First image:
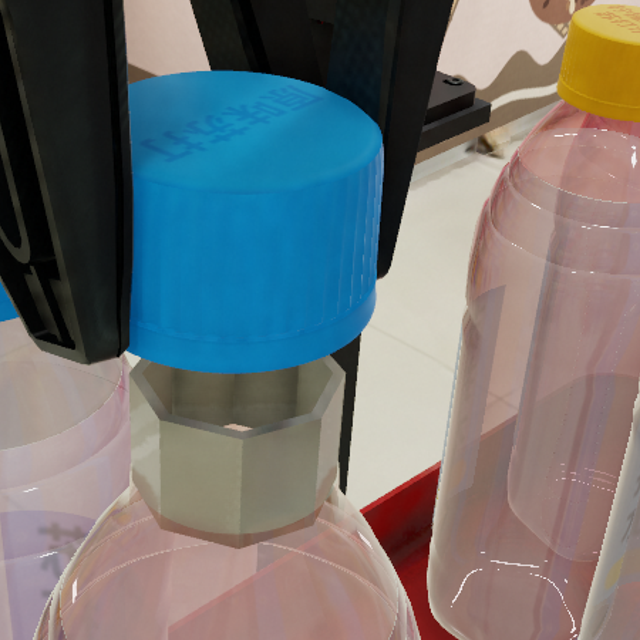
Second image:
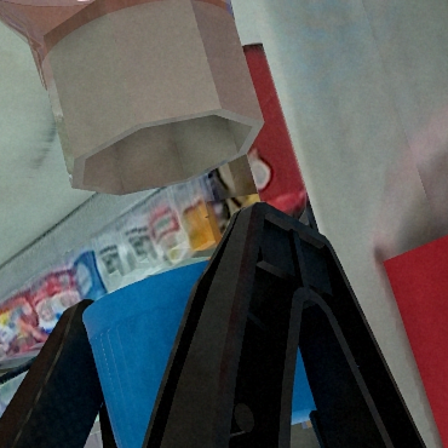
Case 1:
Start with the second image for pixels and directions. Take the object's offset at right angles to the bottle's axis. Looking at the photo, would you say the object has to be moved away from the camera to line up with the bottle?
No
